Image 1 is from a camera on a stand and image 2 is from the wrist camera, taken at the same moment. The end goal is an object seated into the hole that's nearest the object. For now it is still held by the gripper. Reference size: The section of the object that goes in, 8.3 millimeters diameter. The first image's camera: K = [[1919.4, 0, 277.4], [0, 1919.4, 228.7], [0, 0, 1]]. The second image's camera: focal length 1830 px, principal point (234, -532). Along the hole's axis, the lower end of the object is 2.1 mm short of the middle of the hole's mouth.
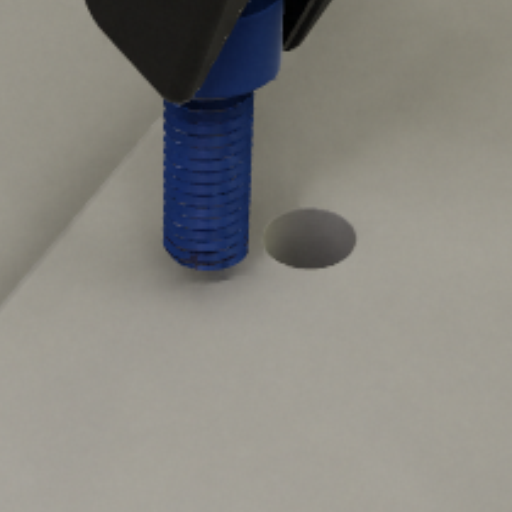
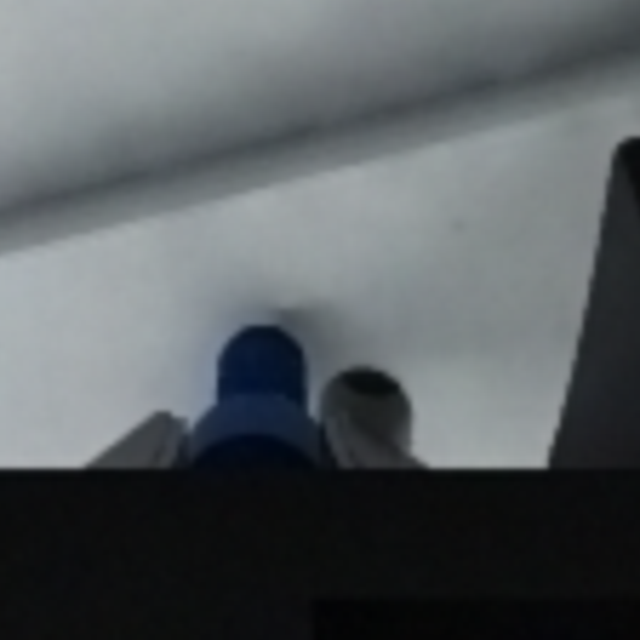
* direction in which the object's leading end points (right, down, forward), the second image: [0.05, 0.07, 1.00]
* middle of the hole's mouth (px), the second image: (364, 418)
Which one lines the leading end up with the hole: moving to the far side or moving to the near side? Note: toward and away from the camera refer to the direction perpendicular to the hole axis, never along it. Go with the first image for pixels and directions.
far side
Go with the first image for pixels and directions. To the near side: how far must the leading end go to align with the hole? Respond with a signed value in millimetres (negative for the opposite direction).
-3.5
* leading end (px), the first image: (205, 246)
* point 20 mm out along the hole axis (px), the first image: (310, 70)
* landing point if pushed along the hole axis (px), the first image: (206, 262)
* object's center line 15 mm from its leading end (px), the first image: (207, 112)
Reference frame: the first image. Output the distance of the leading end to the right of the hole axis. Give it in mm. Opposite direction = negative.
-10.0
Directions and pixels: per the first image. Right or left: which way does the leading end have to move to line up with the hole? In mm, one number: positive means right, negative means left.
10.0
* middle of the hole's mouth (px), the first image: (309, 237)
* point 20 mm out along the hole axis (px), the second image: (347, 533)
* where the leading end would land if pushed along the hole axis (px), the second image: (265, 358)
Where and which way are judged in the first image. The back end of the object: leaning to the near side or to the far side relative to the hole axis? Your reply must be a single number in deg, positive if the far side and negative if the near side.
5
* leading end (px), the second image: (262, 368)
